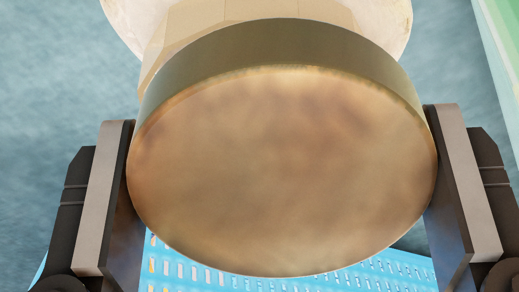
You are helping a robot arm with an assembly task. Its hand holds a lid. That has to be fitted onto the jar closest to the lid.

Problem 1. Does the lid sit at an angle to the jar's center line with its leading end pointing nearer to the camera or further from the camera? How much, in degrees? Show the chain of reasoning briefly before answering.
If it were straight, the lid would be seen about 51° from end-on
It's seen about 42° from end-on
Its rear end leans 51 - 42 = 9° nearer to the camera, so its leading end points further from the camera
=> further, 9 degrees

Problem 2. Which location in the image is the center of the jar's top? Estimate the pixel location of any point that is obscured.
(258, 113)

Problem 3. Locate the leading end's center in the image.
(279, 138)

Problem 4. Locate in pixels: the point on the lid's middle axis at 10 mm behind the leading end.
(280, 169)

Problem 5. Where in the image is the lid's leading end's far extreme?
(279, 226)

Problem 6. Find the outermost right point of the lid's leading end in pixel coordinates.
(418, 135)

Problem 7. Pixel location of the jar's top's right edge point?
(378, 110)

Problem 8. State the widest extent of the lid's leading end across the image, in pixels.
282 px

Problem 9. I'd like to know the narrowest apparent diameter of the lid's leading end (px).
210 px

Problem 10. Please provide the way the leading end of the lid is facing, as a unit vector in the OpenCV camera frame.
[0.00, -0.68, 0.73]

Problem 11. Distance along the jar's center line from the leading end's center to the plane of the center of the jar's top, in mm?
8.2 mm

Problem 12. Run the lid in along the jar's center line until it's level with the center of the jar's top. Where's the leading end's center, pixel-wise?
(277, 112)

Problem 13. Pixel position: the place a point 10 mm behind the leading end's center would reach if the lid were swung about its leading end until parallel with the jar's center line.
(280, 173)

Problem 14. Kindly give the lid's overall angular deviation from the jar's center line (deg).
9 degrees
